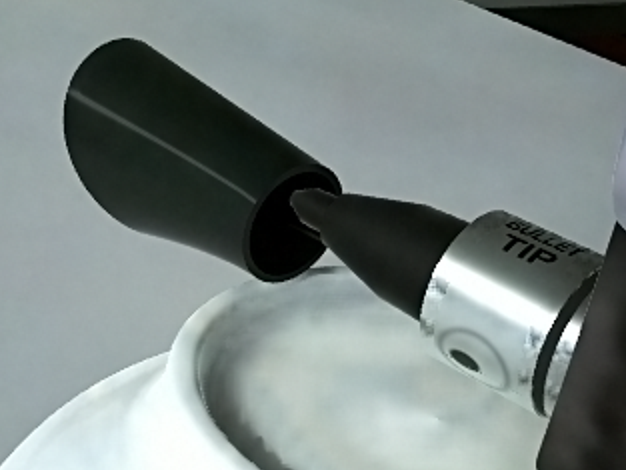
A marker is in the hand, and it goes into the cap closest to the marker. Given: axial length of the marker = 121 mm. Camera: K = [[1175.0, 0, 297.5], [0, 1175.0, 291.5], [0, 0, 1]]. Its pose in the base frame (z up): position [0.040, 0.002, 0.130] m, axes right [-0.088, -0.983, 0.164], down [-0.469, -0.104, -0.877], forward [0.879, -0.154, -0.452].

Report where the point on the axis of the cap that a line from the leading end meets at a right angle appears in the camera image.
[333, 250]

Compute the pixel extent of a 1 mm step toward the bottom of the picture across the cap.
8.5

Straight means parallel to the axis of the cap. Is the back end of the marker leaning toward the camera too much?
No

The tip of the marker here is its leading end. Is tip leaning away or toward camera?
toward

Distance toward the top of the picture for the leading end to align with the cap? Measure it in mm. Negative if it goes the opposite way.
-2.5

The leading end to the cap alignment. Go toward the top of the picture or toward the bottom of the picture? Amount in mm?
Down, 2.5 mm

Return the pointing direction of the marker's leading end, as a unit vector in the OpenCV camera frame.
[-0.72, -0.40, 0.57]

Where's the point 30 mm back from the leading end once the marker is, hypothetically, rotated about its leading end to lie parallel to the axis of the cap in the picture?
[502, 329]

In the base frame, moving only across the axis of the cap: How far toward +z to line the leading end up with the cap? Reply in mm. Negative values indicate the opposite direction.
-7.9

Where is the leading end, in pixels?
[292, 196]

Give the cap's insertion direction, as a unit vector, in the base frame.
[0.82, 0.58, 0.01]

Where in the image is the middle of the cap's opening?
[294, 224]

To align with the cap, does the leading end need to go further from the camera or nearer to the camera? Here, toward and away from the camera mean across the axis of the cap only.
Further

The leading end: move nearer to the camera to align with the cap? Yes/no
No

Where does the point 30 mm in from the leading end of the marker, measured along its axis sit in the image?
[525, 312]

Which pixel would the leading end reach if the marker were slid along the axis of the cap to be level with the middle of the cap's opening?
[252, 170]

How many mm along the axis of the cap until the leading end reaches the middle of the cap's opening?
7.0 mm
